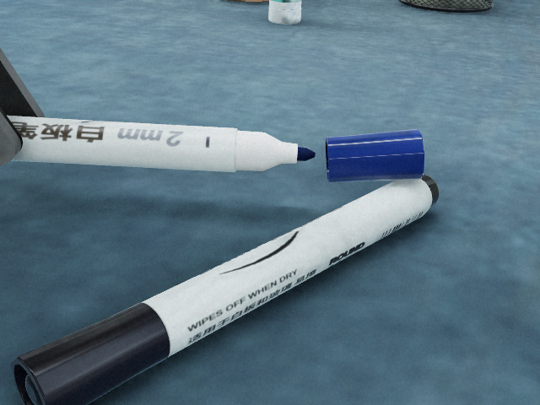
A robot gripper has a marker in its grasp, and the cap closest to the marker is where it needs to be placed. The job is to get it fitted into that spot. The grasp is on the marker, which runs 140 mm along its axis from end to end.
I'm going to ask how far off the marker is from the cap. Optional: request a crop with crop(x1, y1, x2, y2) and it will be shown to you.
crop(240, 100, 380, 240)
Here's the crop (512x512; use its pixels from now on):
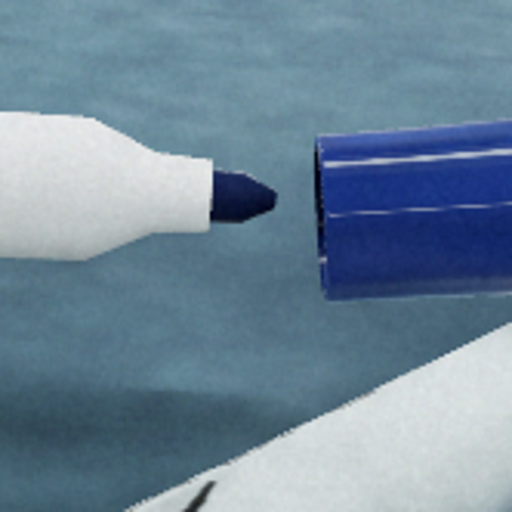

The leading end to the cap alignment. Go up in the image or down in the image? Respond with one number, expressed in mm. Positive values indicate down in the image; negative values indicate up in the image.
2

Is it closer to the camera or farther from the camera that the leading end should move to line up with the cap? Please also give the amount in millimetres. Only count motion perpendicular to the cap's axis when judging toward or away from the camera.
Hard to tell from this view: somewhere between 10 mm closer and 11 mm farther. I'd look again from closer, or from another side.

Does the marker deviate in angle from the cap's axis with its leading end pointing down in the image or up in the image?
down

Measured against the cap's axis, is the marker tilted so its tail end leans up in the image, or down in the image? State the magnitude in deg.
7 degrees up

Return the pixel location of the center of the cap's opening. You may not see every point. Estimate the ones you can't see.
[320, 219]

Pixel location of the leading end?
[275, 199]

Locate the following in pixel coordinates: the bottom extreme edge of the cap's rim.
[324, 291]

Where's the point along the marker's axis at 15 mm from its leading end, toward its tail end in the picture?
[110, 190]

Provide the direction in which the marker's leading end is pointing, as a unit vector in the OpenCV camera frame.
[1.00, 0.05, 0.00]

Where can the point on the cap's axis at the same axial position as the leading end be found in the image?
[276, 222]

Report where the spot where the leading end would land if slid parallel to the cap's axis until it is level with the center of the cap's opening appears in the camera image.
[319, 196]

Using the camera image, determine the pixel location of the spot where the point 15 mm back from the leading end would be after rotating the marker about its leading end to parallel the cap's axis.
[110, 210]
